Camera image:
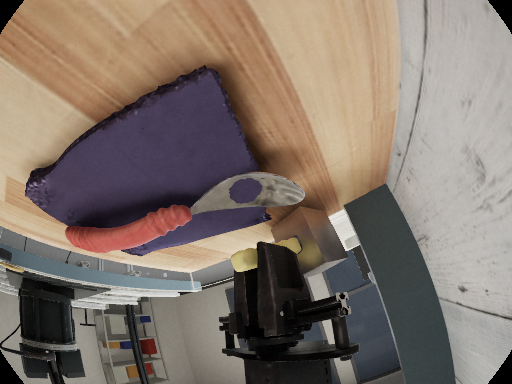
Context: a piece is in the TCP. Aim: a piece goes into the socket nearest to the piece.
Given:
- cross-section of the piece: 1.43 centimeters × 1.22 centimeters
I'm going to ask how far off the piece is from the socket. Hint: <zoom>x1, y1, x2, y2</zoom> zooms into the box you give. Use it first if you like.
<zoom>230, 190, 330, 290</zoom>
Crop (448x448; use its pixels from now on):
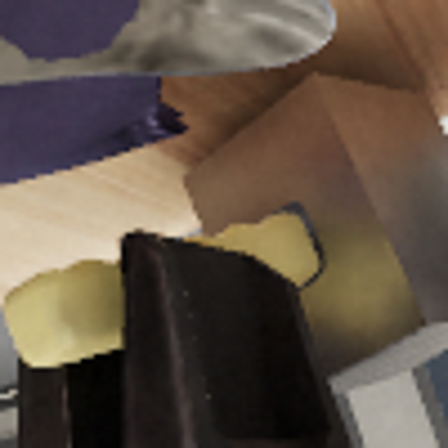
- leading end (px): (286, 255)
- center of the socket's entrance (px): (281, 255)
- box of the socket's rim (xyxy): [239, 202, 325, 307]
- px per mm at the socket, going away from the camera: 4.6
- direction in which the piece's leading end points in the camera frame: [0.72, 0.04, 0.69]
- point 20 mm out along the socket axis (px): (201, 259)
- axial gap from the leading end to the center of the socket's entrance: 1.7 mm
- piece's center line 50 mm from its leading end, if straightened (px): (48, 262)
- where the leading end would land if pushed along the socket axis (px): (292, 255)
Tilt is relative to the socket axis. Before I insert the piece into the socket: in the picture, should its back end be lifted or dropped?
Lifted
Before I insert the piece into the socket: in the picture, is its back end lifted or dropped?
Dropped
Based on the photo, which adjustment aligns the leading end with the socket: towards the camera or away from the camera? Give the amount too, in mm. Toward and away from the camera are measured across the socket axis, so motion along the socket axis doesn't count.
away, 2.4 mm
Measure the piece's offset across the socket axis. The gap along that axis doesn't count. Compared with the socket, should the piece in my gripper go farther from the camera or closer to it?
It should go farther from the camera.
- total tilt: 7.9°
